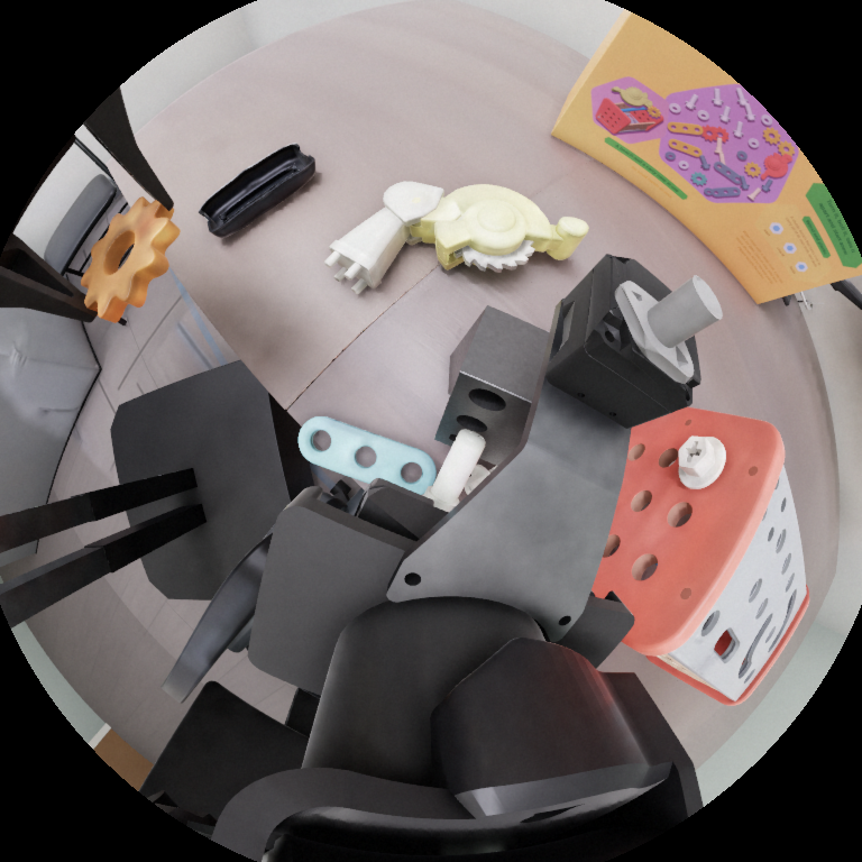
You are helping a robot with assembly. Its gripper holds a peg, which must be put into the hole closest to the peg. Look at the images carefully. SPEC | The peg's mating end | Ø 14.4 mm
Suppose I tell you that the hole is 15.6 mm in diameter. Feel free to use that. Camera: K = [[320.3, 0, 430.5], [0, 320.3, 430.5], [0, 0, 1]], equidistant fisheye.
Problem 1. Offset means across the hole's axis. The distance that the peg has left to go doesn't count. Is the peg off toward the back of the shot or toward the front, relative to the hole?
Toward the back
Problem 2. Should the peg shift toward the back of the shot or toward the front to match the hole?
Toward the front
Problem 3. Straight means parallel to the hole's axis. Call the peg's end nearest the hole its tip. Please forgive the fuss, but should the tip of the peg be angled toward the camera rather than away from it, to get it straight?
No
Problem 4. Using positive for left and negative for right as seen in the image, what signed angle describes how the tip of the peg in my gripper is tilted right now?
-5°
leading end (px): [474, 434]
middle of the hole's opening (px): [471, 423]
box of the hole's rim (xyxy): [456, 415, 487, 432]
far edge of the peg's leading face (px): [475, 432]
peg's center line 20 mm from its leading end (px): [456, 469]
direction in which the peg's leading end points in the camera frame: [0.41, -0.88, -0.24]
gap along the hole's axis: 3 mm
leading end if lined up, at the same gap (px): [469, 429]
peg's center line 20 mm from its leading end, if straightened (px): [460, 471]
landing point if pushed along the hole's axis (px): [476, 428]
